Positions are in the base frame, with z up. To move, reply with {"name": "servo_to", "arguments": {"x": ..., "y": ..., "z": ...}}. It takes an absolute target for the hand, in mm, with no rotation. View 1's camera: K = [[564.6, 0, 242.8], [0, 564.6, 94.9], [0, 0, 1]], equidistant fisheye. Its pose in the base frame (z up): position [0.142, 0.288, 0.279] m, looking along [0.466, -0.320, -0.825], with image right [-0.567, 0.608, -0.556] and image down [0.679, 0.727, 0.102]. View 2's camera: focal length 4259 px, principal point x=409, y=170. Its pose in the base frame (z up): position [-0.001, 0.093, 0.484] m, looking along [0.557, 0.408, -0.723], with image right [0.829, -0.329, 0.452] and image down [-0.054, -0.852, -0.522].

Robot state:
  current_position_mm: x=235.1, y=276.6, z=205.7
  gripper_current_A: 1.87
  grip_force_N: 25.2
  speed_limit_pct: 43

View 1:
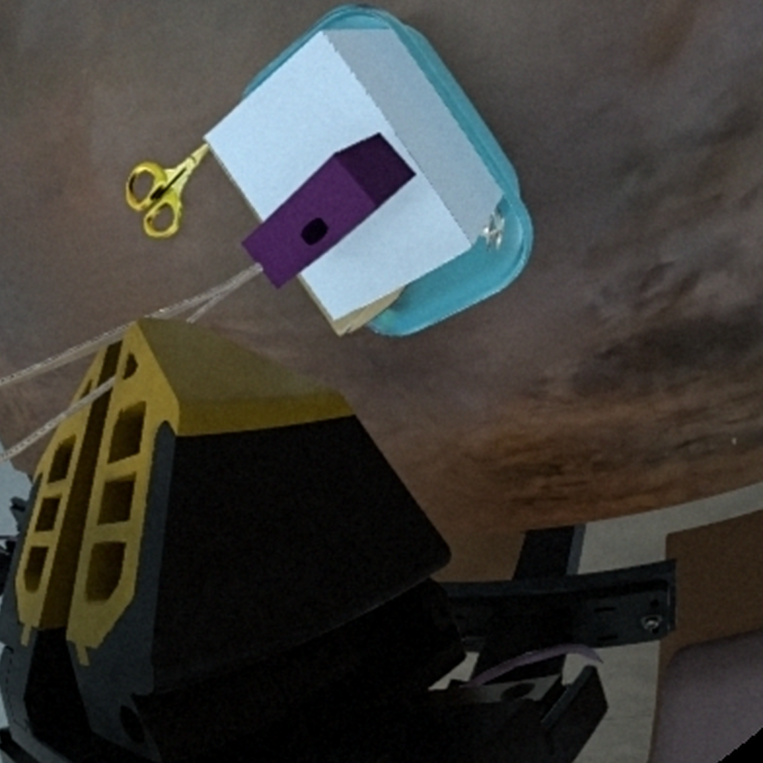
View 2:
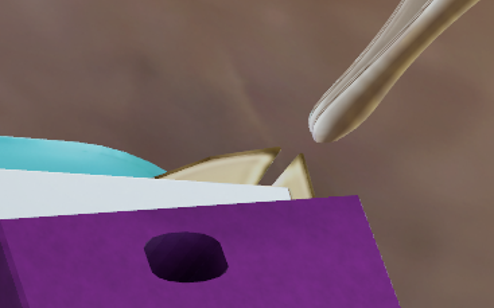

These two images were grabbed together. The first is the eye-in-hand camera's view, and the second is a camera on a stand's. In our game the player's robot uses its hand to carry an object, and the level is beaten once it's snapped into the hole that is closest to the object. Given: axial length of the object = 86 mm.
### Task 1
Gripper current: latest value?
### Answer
1.87 A
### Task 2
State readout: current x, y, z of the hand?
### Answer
x=235.1, y=276.6, z=205.7
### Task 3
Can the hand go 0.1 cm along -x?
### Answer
{"name": "servo_to", "arguments": {"x": 234.1, "y": 276.6, "z": 205.7}}
